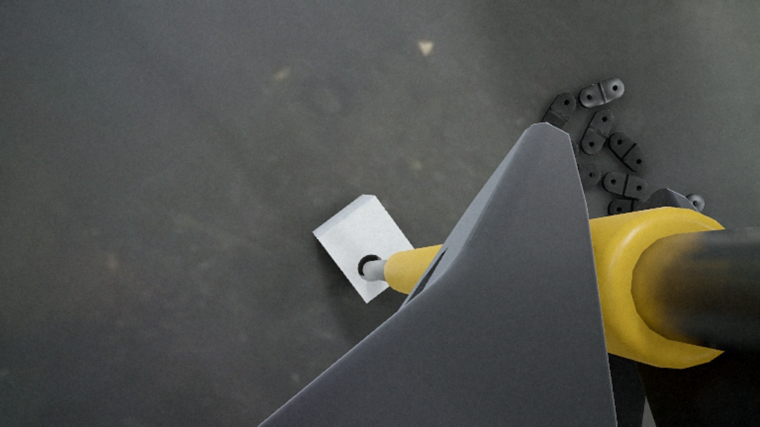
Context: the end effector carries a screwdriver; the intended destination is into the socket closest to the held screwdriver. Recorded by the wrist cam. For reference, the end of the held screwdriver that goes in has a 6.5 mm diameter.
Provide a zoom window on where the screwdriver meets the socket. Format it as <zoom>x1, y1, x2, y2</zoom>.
<zoom>330, 220, 430, 320</zoom>
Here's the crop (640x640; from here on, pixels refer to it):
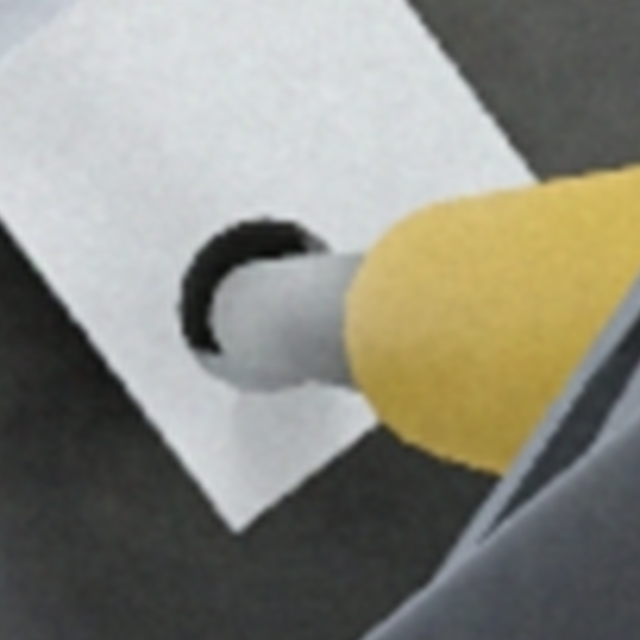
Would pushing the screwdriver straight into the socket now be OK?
Not yet. Swing the screwdriver's back end 3° right and 7° toward the bottom of the picture, pivoting on its leading end. Then guide it straight in.
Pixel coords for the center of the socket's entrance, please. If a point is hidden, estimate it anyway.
(265, 305)
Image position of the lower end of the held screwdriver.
(263, 316)
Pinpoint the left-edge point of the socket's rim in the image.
(177, 307)
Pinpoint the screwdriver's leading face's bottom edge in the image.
(264, 371)
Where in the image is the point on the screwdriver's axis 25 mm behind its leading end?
(303, 318)
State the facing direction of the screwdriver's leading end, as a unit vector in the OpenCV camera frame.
[-0.10, 0.08, 0.99]
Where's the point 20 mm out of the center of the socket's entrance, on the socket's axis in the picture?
(312, 348)
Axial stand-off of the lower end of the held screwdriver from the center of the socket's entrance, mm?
Can't tell exactly from nearly end-on: probably 0 to 12 mm. A look from the side would settle it.
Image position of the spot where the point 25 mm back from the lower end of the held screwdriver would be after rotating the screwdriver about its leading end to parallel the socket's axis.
(324, 371)
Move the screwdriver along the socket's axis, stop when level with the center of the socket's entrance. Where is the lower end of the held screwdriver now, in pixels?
(261, 313)
